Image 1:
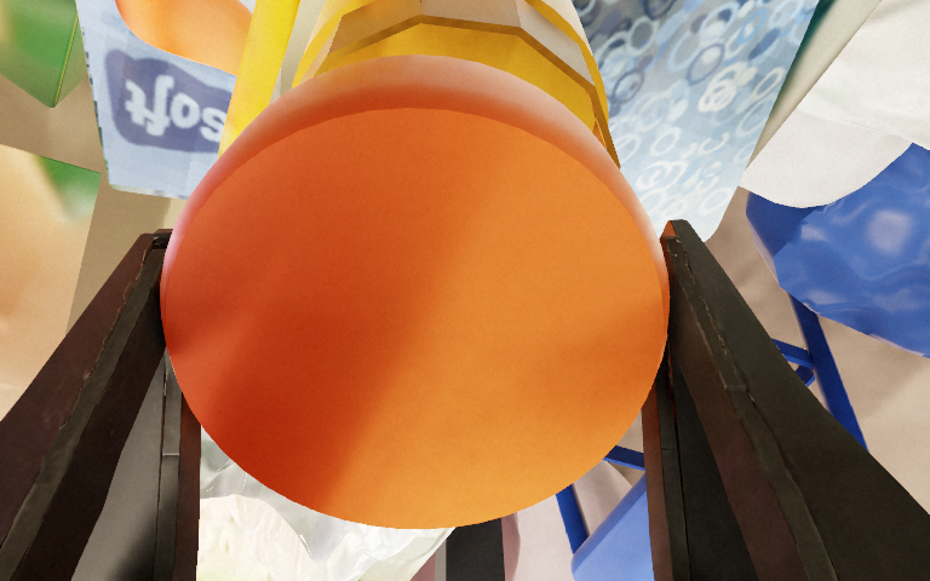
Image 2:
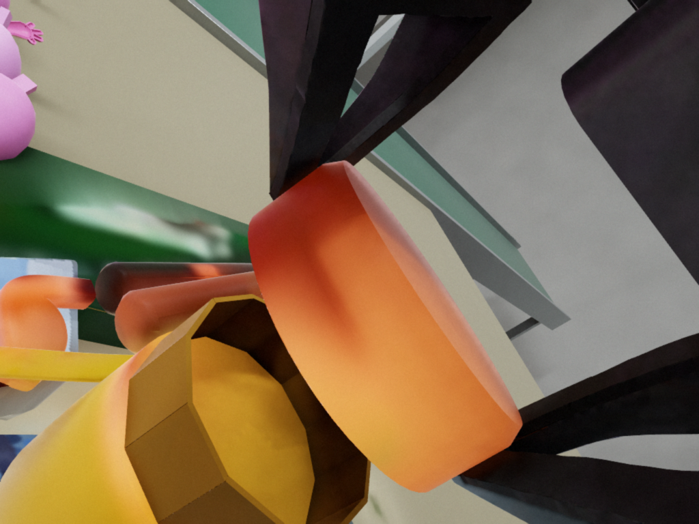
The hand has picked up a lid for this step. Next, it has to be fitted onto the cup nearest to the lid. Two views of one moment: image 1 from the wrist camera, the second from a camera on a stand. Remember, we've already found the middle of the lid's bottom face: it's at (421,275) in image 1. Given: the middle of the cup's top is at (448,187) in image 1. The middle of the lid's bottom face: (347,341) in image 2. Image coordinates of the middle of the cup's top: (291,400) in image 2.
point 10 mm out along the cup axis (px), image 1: (448,215)
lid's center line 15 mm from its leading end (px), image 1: (419,321)
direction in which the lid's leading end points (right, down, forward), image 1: [-0.04, -0.47, 0.88]
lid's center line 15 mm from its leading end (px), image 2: (401,305)
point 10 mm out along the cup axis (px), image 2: (320,381)
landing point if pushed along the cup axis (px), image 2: (275,389)
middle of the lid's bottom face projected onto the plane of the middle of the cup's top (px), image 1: (425,201)

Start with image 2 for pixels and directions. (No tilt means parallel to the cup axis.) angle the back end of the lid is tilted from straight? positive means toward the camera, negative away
-10°

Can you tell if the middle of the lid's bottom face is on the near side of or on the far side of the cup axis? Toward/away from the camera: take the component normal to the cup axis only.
near side

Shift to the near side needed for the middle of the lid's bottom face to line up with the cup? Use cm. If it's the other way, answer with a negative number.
-0.3

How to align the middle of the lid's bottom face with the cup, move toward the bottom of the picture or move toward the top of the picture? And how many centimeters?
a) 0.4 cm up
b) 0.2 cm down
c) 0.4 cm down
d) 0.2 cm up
c

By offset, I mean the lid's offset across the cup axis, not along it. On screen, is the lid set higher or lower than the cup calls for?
higher
